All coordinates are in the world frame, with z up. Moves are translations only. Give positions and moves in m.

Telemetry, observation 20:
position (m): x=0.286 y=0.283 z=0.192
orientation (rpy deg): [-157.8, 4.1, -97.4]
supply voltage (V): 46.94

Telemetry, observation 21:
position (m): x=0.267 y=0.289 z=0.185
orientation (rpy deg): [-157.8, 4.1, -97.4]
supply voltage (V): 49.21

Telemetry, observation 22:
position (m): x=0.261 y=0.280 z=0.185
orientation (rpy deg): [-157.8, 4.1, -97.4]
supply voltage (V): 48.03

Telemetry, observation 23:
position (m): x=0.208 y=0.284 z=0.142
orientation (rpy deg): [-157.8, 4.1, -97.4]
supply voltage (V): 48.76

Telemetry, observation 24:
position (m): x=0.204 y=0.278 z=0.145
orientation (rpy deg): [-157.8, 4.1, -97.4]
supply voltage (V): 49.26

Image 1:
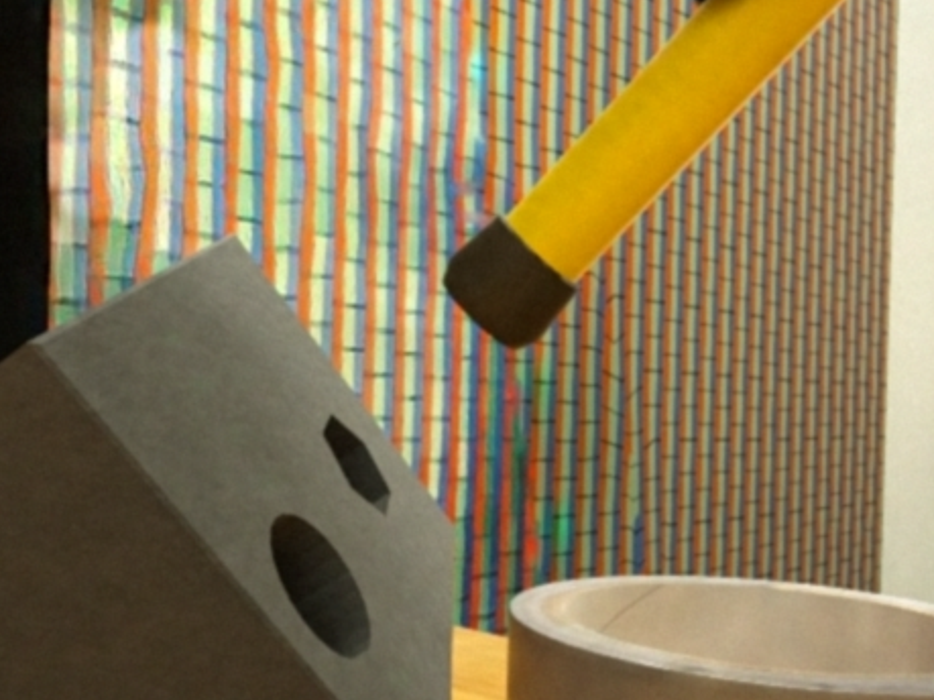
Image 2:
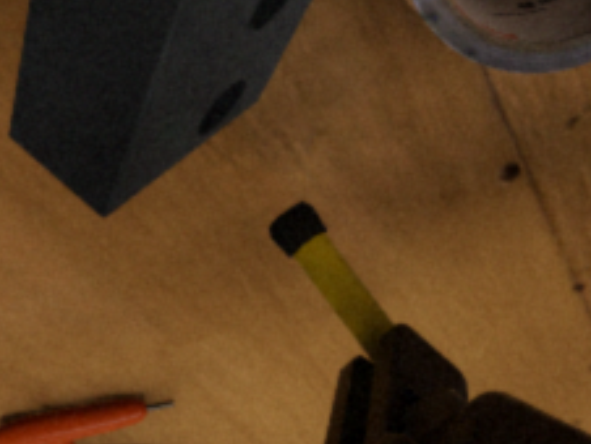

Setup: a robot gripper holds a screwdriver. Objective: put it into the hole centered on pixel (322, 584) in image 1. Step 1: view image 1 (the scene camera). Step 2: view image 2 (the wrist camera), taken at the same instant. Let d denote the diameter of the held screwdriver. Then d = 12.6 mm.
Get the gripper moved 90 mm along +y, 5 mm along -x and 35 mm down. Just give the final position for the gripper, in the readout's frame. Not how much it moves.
x=0.199 y=0.368 z=0.110
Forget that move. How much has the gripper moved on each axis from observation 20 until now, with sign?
x=-0.082 y=-0.005 z=-0.047
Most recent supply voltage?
49.26 V
